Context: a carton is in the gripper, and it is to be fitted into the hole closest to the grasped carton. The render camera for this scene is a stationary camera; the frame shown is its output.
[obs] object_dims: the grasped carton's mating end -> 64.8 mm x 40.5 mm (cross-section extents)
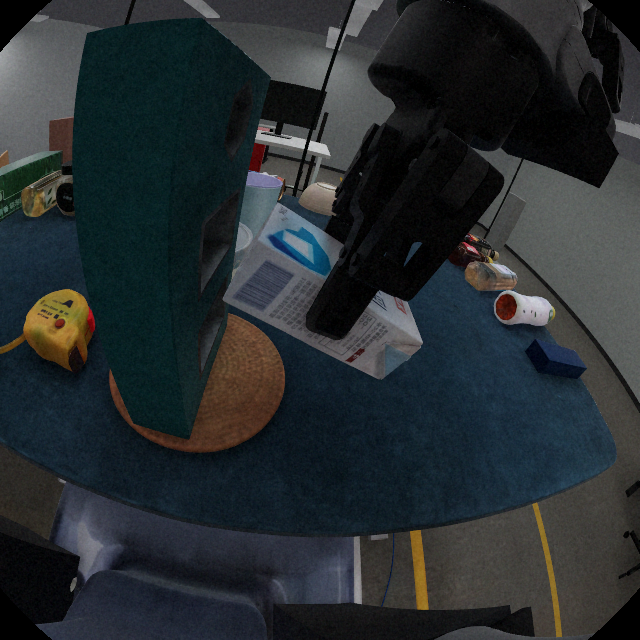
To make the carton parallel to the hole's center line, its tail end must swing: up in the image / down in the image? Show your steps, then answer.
Leading end at (251, 244)
50 mm back along its center line: (324, 287)
If it were straight, that would be at (337, 264)
The difference has a component of 26.0 px down in the image
At about 1.69 px/mm, that's 26.0 / 1.69 = 15.4 mm
Its tail end leans asin(15.4 / 50) = 18° that way, so its leading end points up in the image
Answer: up
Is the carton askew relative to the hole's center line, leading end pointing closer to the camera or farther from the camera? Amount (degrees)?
closer, 8 degrees
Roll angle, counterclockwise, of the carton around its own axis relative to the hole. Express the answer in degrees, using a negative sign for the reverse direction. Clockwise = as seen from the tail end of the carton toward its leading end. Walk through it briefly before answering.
Across its leading end, its midline runs from (235, 270) to (269, 215)
Matched to the hole, that would run from (235, 270) to (269, 215)
So it's rolled about 0°
Answer: 0
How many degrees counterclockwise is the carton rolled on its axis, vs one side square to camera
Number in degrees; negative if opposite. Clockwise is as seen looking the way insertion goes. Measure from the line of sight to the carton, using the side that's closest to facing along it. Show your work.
Across its leading end, its midline runs from (235, 270) to (269, 215)
Square to the camera, that would run from (233, 275) to (270, 214)
So it's rolled about 26° counterclockwise
Answer: 26
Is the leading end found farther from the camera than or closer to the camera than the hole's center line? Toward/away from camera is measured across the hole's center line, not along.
closer
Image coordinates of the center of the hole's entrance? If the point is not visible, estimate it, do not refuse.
(220, 236)
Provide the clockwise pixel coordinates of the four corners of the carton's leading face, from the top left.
(277, 201), (258, 237), (221, 300), (247, 249)
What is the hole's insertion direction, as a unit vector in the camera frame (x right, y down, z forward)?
[-0.96, -0.21, -0.17]
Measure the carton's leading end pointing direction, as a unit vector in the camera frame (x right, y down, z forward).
[-0.82, -0.45, -0.35]
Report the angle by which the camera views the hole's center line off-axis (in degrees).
77 degrees
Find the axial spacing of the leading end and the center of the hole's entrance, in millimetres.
20.7 mm
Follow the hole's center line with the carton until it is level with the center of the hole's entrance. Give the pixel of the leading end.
(216, 237)
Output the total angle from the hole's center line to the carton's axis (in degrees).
20 degrees
